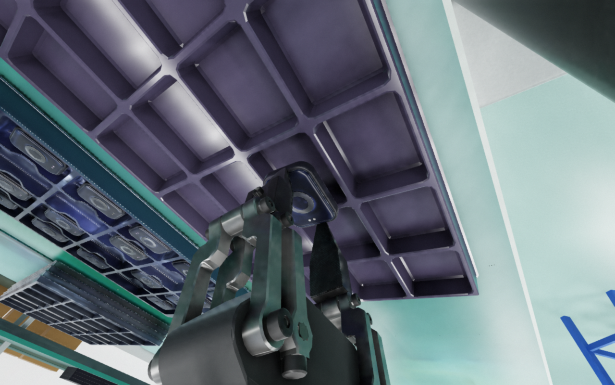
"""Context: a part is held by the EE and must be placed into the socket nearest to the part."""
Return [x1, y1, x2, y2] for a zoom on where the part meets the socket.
[220, 80, 410, 270]
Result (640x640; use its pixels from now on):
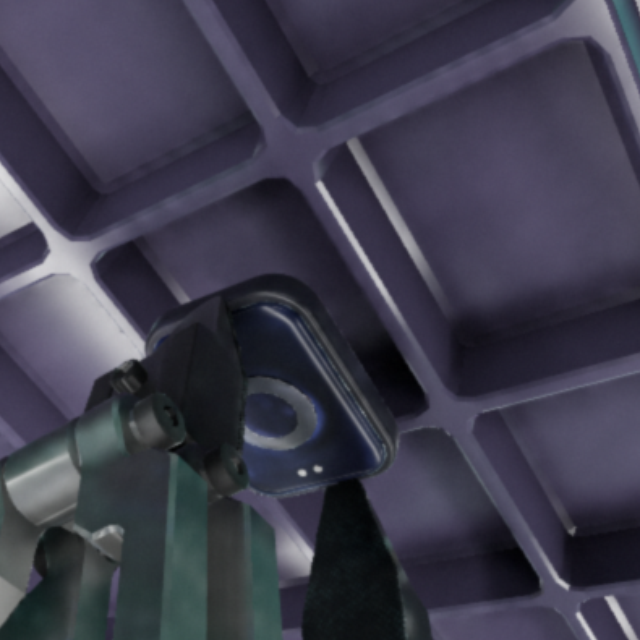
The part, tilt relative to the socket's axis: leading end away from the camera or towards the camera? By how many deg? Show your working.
If it were straight, the part would be seen about 44° from end-on
It's seen about 43° from end-on
Its back end leans 44 - 43 = 1° towards the camera, so its leading end points away from the camera
=> 1° away
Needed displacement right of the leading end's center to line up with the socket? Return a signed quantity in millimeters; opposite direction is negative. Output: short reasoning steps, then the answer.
Leading end at x=279, y=382, socket at x=261, y=337
Gap along the axis ≈ 17.0 mm
Pushed straight in, it lands at x=297, y=333
Its miss has a component of 32.2 px right
Scale that way ≈ 4.39 px/mm
Offset = 32.2 / 4.39 = 7.3 mm
=> -7.3
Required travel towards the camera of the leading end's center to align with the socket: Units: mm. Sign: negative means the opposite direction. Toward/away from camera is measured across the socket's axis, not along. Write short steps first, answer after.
Leading end at x=279, y=382, socket at x=261, y=337
Gap along the axis ≈ 17.0 mm
Pushed straight in, it lands at x=297, y=333
Its miss has a component of 17.3 px towards the camera
Scale that way ≈ 3.31 px/mm
Offset = 17.3 / 3.31 = 5.2 mm
=> -5.2
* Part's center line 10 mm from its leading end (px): x=268, y=413
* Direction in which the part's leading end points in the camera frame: [0.20, -0.64, 0.74]
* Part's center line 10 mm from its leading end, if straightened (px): x=267, y=414
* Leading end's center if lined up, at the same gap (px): x=240, y=385
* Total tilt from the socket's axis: 2°
